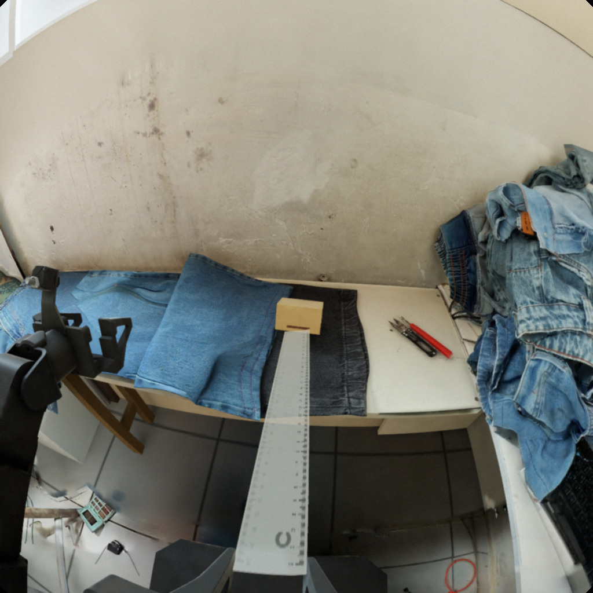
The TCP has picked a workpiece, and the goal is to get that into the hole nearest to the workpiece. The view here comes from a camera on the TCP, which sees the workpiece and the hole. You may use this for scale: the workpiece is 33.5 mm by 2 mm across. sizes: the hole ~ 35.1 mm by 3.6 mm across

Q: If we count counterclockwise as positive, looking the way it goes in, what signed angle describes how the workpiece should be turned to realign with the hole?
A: -10°
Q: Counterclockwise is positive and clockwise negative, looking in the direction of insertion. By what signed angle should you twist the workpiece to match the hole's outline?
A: -10°
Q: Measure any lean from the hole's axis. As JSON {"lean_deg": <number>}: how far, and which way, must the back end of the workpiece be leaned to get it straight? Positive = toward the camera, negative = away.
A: {"lean_deg": 2}
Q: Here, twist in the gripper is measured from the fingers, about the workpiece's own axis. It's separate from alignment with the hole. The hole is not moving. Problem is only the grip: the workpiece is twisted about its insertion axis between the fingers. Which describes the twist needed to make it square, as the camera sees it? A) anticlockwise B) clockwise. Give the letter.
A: B
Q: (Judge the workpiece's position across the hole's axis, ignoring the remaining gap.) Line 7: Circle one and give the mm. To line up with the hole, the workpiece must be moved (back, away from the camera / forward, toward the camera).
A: Back, away from the camera, 6 mm
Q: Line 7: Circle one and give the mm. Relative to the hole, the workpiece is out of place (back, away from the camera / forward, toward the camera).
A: Forward, toward the camera, 6 mm
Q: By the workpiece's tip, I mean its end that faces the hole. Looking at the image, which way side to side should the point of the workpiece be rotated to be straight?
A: Right
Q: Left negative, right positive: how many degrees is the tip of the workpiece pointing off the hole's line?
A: -5°
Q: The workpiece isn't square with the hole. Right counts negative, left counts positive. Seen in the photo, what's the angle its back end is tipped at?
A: -5°
